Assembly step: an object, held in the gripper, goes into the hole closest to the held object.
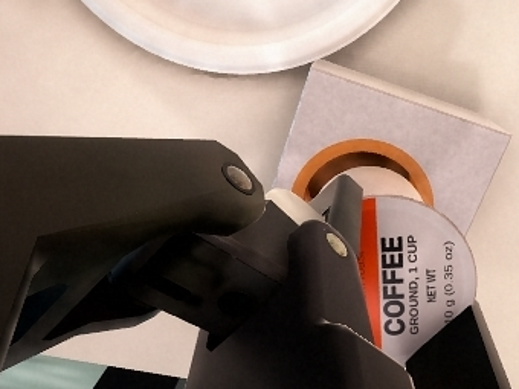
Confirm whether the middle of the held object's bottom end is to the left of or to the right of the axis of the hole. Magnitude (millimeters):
2 mm right

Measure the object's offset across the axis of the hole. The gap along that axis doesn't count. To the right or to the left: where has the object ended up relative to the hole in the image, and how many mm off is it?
To the right, 2 mm

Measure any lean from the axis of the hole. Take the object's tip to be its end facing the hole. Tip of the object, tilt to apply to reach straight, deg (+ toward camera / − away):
4°

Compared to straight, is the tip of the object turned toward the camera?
No

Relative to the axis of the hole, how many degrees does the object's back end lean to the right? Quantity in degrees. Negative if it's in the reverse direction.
1
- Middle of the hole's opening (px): (361, 208)
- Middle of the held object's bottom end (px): (367, 220)
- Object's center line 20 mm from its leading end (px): (372, 244)
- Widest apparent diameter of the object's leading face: 114 px
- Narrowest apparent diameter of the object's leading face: 108 px
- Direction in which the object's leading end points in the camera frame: [0.02, -0.19, 0.98]
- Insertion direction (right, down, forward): [0.03, -0.26, 0.96]
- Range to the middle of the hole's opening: 16.7 cm
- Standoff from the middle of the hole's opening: 11 mm
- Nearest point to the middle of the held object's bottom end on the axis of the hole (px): (362, 221)
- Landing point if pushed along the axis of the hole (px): (366, 208)
